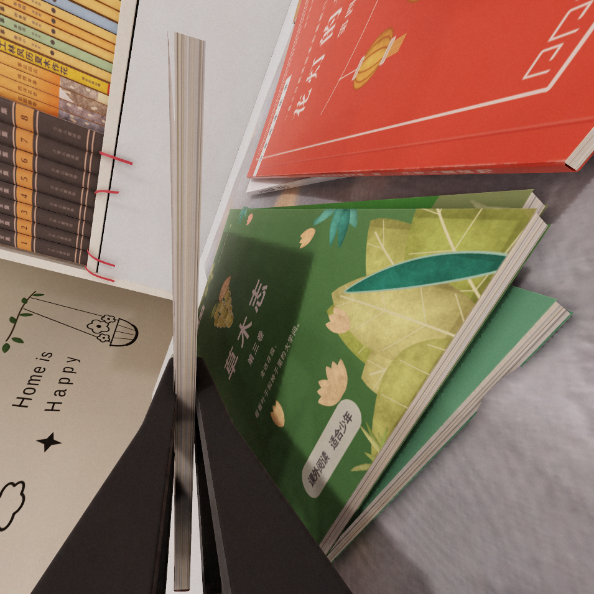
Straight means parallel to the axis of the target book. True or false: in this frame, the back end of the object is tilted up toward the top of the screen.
False

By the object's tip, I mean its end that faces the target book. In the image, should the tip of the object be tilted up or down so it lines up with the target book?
down

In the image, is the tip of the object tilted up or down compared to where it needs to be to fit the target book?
up

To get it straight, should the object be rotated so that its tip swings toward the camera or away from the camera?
Away from the camera

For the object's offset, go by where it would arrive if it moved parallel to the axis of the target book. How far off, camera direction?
12.9 mm too far from the camera.

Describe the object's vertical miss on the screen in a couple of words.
Too far up

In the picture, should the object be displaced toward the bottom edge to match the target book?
Yes
